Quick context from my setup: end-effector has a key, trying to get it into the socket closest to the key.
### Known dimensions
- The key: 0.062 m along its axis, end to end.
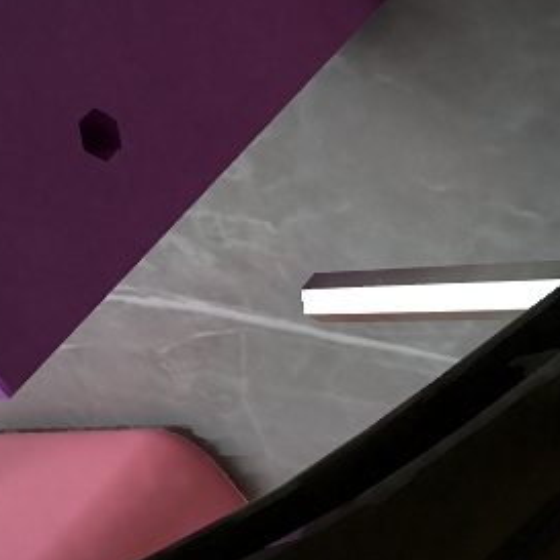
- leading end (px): (313, 297)
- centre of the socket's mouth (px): (100, 134)
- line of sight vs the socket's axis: 37°
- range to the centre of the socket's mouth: 13.4 cm
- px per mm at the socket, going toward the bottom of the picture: 8.9
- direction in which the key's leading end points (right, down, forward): [-0.75, 0.01, 0.66]
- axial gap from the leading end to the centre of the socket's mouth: 36.2 mm
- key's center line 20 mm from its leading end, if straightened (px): (497, 290)
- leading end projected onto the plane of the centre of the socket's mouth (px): (77, 307)
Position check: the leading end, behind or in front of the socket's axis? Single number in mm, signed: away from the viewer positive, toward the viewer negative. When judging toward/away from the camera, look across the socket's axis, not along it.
-6.4
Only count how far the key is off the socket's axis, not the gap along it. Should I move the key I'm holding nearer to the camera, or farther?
I should move it farther.
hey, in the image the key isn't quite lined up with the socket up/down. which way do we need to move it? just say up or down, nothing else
up
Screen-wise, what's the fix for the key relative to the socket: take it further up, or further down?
Take it further up on the screen.
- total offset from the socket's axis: 19.8 mm
